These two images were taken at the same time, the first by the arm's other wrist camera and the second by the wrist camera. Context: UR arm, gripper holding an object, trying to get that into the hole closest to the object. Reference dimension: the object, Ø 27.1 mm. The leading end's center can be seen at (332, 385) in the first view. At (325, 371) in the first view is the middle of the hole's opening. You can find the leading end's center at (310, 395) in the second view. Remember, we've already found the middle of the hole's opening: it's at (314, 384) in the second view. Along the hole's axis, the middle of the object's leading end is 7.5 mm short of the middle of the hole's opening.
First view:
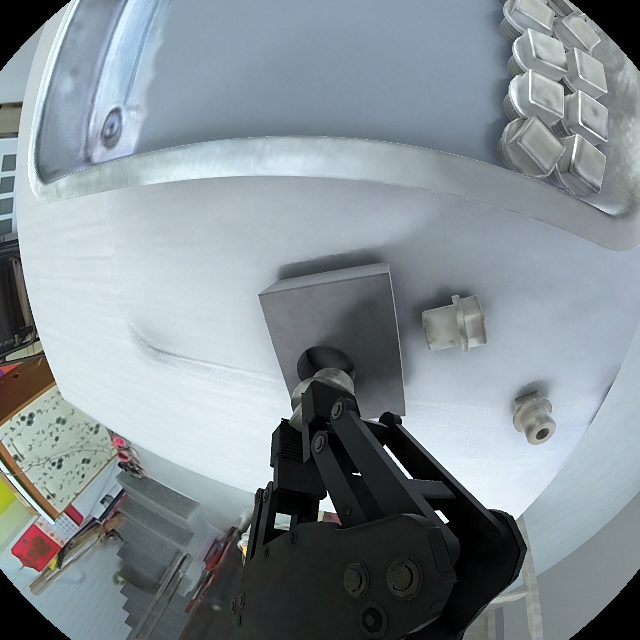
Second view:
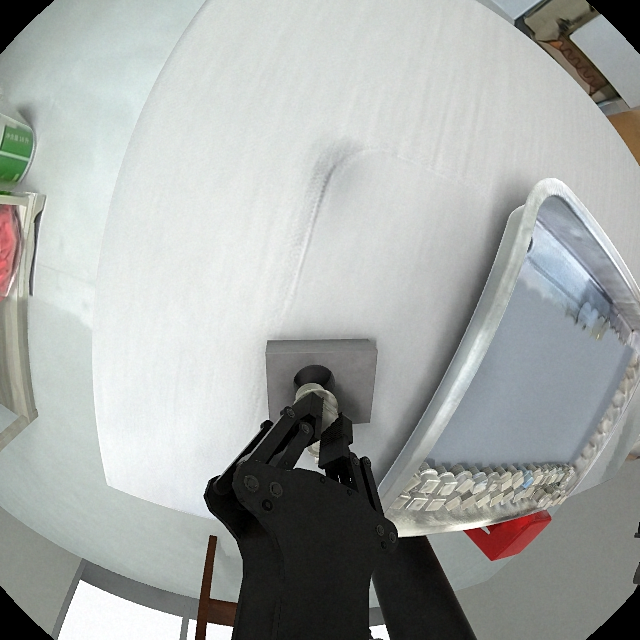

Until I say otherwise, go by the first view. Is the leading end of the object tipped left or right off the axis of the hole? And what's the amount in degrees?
right, 2°
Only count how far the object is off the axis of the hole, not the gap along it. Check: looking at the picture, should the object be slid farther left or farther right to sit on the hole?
Farther left
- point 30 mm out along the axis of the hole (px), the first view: (309, 412)
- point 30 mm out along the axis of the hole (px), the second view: (319, 407)
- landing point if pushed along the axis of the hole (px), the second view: (309, 390)
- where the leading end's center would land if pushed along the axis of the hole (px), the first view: (335, 376)
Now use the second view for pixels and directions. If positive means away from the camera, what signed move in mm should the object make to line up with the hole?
-3.8 mm
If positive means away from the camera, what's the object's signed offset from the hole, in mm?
+3.8 mm
